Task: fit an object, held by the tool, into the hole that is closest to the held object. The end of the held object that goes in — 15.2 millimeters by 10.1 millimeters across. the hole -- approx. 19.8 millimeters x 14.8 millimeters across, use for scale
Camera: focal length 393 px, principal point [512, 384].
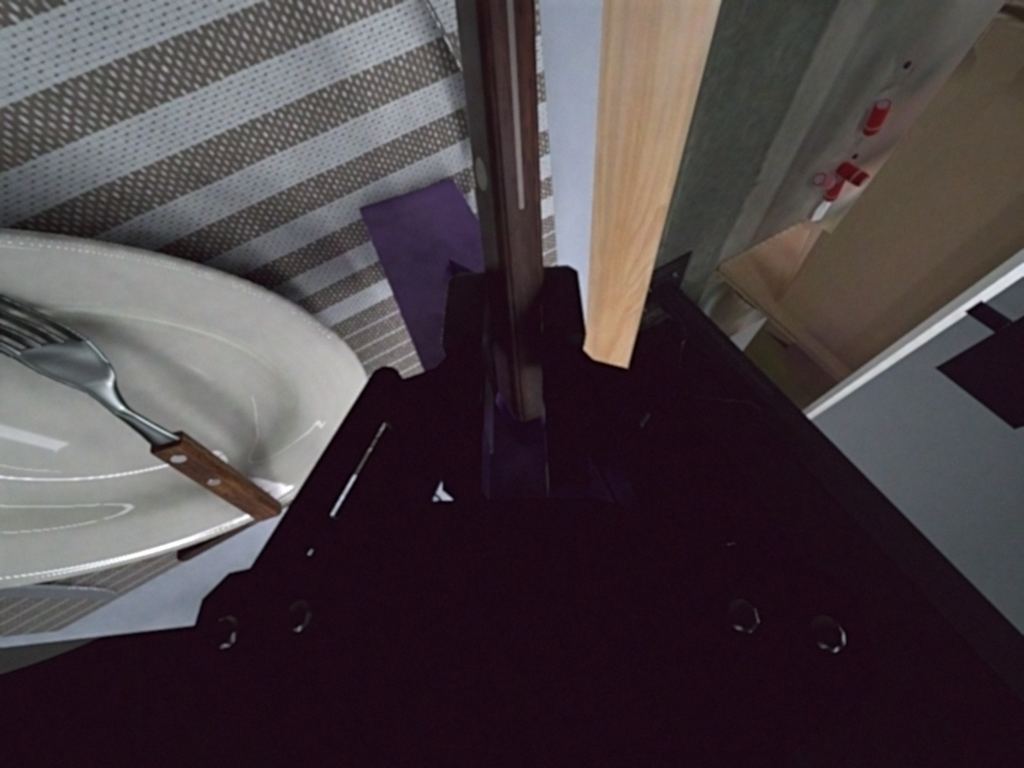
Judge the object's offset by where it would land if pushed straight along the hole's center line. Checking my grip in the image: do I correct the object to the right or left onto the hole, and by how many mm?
Right, 1.6 mm
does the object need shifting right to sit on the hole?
yes
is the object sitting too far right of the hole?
no
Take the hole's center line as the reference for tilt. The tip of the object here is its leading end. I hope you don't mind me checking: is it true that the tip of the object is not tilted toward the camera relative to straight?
No
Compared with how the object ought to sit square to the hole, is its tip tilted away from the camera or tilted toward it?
Toward it
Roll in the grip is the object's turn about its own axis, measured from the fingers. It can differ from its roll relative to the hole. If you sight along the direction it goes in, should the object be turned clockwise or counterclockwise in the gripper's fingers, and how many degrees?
Clockwise, 24 degrees
